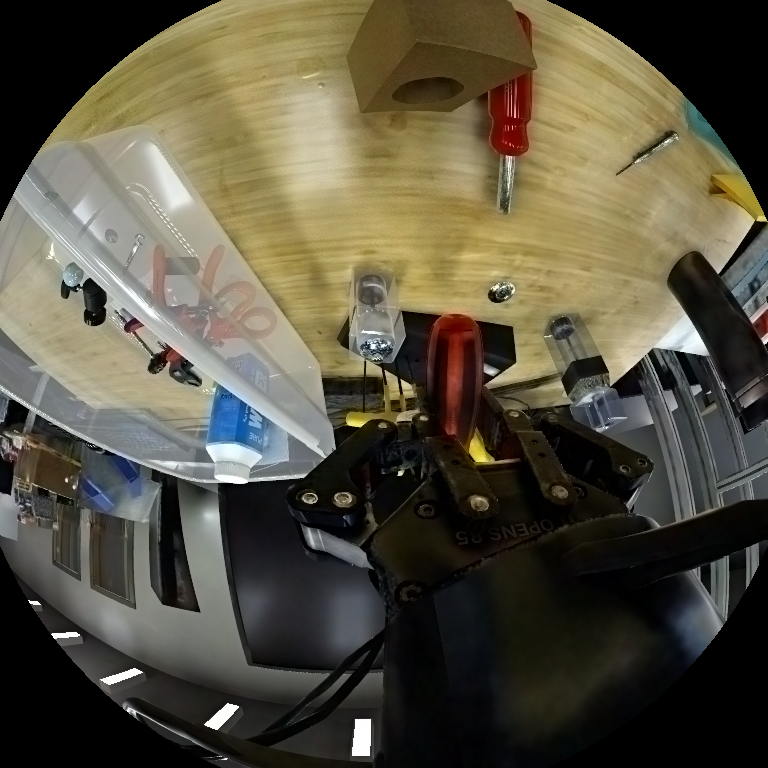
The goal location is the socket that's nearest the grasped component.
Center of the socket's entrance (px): (427, 91)
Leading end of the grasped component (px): (455, 315)
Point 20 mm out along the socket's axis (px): (437, 128)
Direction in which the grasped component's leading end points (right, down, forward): [-0.06, -0.91, -0.41]
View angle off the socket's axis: 66.2 degrees
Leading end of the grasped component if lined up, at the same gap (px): (466, 316)
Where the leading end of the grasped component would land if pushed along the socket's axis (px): (416, 95)
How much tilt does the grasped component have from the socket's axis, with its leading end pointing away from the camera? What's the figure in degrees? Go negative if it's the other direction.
9.5
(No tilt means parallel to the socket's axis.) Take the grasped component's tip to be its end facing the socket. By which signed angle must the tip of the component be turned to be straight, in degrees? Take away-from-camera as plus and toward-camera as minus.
-9.5°
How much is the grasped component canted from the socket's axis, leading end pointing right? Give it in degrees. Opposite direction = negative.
5.6
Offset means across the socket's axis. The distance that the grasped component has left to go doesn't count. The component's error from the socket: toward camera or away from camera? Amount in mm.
Away from camera, 2.0 mm.
